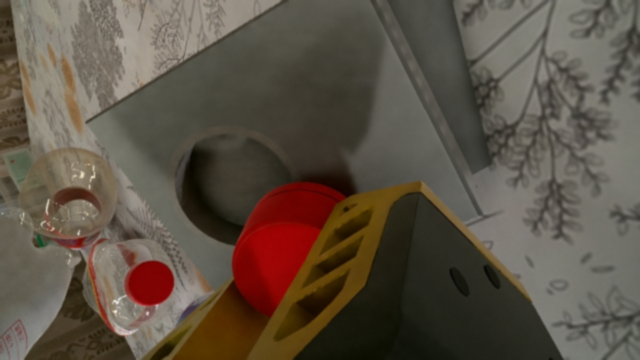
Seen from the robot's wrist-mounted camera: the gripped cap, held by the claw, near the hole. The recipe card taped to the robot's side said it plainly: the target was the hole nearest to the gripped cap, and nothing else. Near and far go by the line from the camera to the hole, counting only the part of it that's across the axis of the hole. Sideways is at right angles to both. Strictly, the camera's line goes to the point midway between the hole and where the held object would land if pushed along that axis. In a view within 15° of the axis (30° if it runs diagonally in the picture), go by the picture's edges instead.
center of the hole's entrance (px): x=235, y=193
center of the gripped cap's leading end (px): x=308, y=235
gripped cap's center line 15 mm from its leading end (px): x=296, y=272
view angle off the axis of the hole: 33°
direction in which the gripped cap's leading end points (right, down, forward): [0.15, -0.45, 0.88]

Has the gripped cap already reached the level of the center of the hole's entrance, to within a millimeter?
no
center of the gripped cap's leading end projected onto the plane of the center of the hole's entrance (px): x=311, y=226
